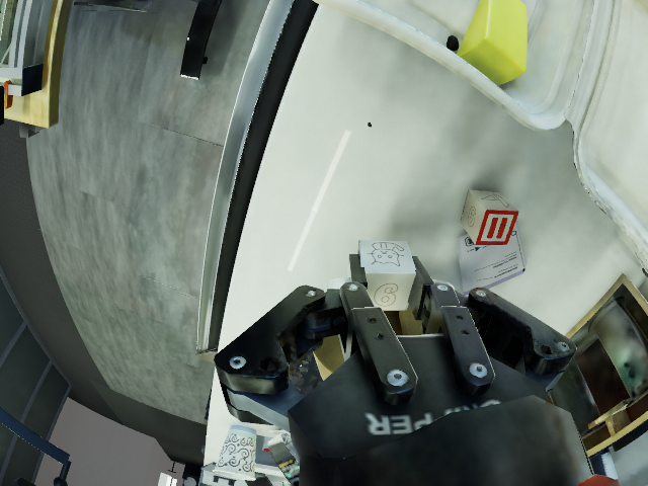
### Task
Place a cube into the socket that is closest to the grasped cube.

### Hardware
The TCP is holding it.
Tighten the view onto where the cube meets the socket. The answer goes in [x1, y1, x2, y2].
[320, 250, 450, 380]
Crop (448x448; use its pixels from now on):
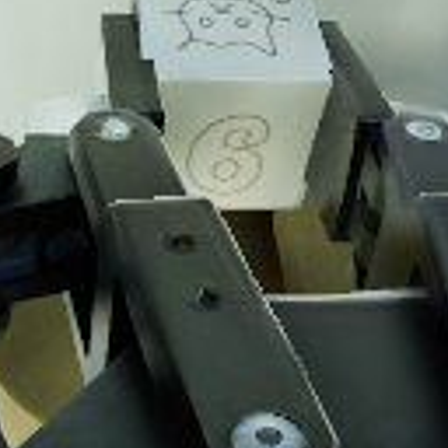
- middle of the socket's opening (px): [206, 245]
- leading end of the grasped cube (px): [207, 148]
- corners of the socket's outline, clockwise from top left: [115, 190], [276, 173], [306, 304], [125, 324]
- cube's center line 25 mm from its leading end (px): [225, 41]
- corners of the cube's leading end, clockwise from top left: [122, 90], [275, 93], [300, 210], [127, 209]
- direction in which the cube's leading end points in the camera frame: [0.00, 0.82, 0.58]
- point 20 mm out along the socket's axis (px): [205, 177]
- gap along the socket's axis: 23.8 mm
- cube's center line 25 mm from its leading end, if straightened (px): [204, 42]
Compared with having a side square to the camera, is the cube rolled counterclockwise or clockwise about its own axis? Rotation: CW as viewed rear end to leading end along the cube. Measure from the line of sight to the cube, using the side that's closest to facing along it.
counterclockwise
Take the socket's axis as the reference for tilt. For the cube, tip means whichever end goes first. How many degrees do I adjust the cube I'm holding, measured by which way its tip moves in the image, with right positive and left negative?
8.2°
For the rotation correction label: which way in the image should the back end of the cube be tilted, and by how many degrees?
Left, 8.2°
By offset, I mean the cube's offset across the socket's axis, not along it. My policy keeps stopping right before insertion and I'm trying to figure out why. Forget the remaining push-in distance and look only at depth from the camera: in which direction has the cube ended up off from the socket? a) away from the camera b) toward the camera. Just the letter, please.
a
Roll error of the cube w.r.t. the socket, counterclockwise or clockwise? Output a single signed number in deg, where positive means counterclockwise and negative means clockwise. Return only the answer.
-1.8
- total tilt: 8.2°
